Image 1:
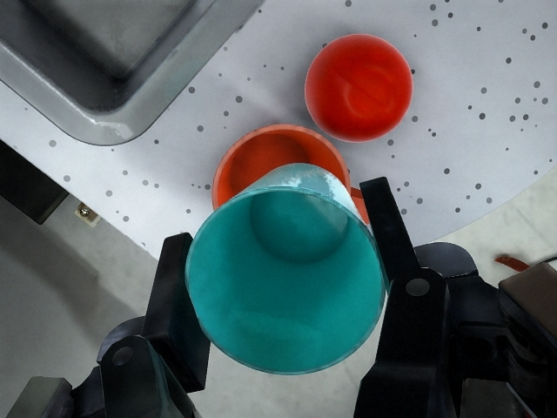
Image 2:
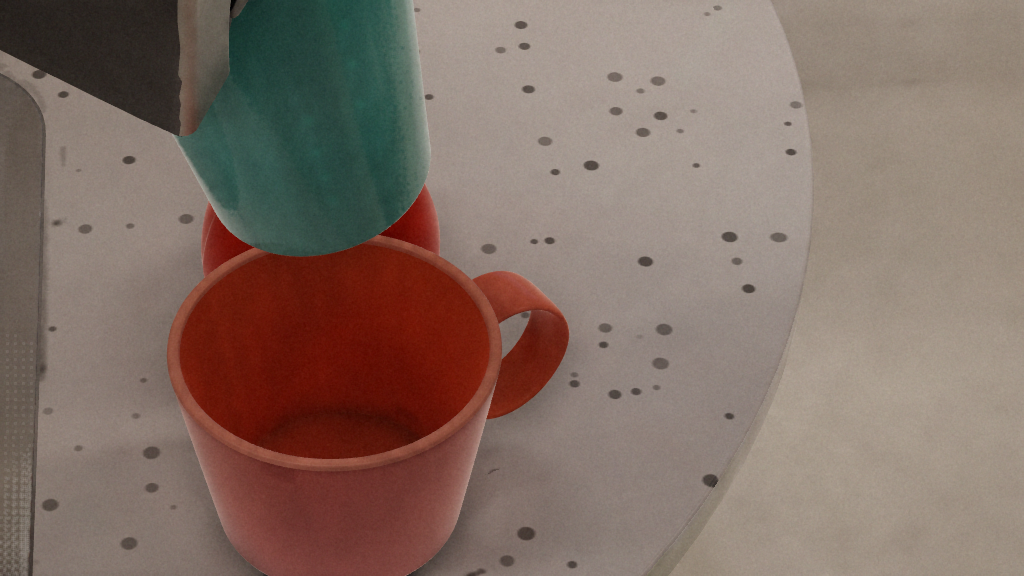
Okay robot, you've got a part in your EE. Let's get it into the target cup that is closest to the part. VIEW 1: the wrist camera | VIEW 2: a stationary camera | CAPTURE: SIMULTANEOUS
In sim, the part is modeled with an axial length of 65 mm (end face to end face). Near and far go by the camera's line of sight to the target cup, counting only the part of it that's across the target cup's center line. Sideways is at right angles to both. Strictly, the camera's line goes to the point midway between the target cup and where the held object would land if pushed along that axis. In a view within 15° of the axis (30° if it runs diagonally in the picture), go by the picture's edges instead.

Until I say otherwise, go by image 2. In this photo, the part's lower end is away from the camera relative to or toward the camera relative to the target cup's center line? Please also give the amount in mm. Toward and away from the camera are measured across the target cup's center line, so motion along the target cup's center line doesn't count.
2 mm away

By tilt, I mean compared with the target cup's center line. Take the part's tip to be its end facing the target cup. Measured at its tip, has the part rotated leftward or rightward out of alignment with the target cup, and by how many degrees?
Rightward, 10°

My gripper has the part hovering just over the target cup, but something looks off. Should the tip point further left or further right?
Further left.

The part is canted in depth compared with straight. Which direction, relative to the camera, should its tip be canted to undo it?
Toward the camera

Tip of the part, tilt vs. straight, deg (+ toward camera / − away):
-8°

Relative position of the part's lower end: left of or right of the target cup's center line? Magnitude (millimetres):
1 mm left

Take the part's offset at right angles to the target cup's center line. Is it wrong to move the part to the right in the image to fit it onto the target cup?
No
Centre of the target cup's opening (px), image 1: (282, 194)
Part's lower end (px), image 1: (299, 214)
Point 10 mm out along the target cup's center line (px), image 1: (286, 201)
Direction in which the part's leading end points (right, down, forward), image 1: [0.09, -0.25, 0.96]
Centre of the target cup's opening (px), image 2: (334, 342)
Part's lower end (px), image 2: (320, 171)
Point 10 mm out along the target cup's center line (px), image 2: (333, 301)
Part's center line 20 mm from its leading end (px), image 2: (294, 90)
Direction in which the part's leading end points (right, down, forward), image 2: [0.14, 0.60, 0.79]
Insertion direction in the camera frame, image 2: [-0.03, 0.72, 0.69]
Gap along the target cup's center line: 37 mm
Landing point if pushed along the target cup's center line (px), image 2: (326, 333)
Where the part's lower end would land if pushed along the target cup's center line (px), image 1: (284, 188)
